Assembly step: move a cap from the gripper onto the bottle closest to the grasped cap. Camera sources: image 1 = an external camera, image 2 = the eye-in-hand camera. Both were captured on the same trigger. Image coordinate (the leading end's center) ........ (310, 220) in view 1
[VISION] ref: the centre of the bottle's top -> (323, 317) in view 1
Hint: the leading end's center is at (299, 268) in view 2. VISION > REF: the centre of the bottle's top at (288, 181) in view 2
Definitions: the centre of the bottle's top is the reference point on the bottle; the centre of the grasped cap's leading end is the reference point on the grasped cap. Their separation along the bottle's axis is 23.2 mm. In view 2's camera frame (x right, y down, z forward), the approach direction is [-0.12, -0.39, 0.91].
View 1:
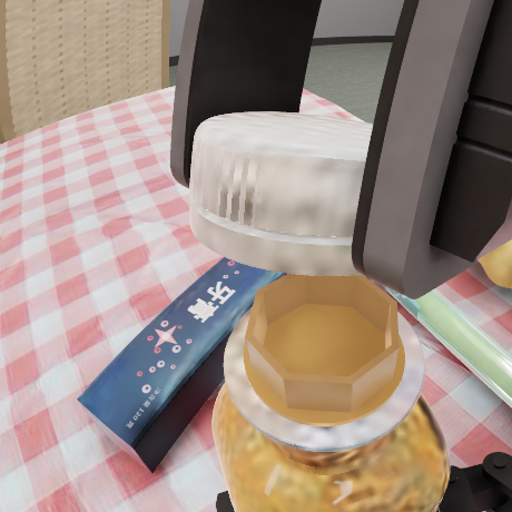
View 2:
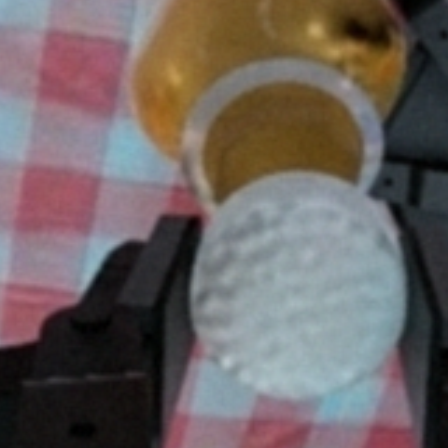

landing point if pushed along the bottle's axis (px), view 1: (310, 328)
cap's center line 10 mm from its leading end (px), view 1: (319, 153)
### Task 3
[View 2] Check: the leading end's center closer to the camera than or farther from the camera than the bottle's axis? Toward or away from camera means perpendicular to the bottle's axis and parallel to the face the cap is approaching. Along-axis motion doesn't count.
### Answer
farther
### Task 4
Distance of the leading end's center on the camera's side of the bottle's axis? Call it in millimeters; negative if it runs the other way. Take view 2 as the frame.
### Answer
-3.4
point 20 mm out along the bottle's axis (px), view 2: (299, 241)
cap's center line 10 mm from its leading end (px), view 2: (298, 293)
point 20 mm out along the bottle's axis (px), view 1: (326, 228)
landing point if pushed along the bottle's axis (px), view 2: (287, 196)
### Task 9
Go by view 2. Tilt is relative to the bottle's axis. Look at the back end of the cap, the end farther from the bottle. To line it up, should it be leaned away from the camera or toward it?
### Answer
Away
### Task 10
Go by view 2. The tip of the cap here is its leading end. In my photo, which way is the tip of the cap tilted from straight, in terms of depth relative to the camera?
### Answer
Away from the camera
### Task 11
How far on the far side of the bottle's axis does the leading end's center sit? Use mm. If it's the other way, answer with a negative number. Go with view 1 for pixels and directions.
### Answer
-2.5
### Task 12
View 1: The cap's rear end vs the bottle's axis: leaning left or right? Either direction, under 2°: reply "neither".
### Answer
right
